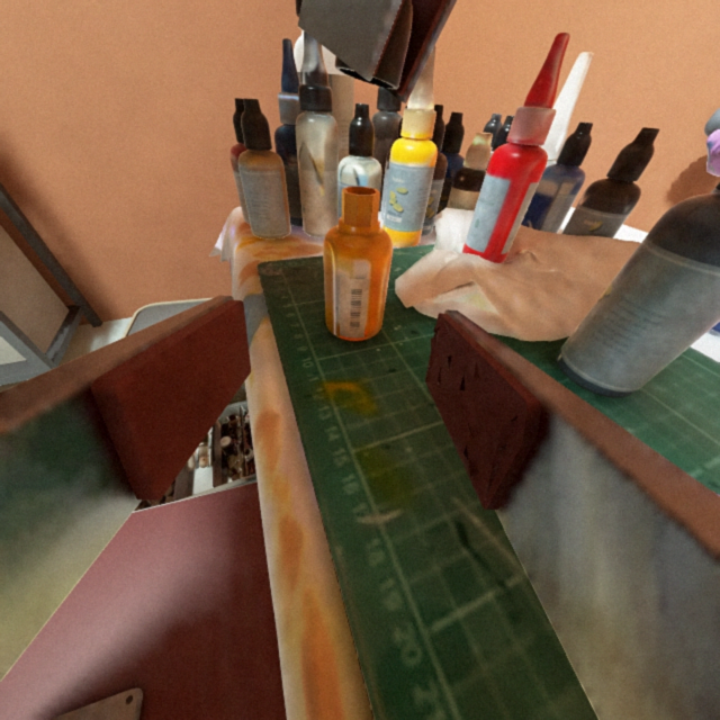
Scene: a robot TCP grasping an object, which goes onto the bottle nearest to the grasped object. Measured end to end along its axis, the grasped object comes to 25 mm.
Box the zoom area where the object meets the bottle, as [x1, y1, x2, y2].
[240, 20, 450, 230]
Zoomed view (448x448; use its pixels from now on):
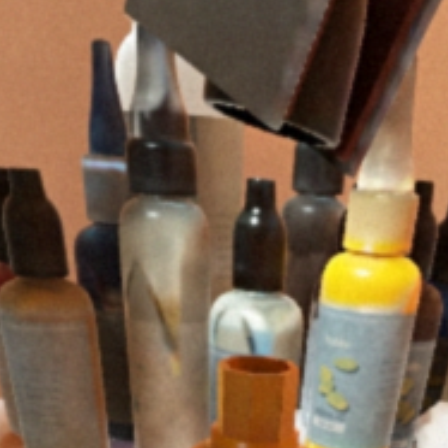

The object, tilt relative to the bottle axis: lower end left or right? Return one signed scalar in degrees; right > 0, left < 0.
-10

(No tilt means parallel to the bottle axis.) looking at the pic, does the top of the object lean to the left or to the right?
right

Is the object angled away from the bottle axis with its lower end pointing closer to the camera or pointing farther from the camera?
Closer

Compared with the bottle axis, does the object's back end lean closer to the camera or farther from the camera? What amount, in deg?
4 degrees farther

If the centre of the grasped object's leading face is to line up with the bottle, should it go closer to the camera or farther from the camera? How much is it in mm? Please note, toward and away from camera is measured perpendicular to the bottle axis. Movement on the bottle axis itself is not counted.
6 mm farther

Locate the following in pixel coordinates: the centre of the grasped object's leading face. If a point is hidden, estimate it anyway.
(270, 125)

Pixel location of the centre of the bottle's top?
(258, 365)

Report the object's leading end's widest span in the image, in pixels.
143

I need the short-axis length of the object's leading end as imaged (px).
17

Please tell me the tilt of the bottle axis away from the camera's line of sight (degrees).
78

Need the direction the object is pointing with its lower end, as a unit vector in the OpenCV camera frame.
[-0.23, 0.74, 0.63]

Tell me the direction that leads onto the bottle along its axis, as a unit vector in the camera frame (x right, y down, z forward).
[-0.06, 0.72, 0.69]

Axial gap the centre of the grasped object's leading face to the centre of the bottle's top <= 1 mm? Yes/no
No

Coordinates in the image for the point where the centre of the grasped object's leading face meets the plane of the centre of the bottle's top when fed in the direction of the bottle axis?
(257, 374)
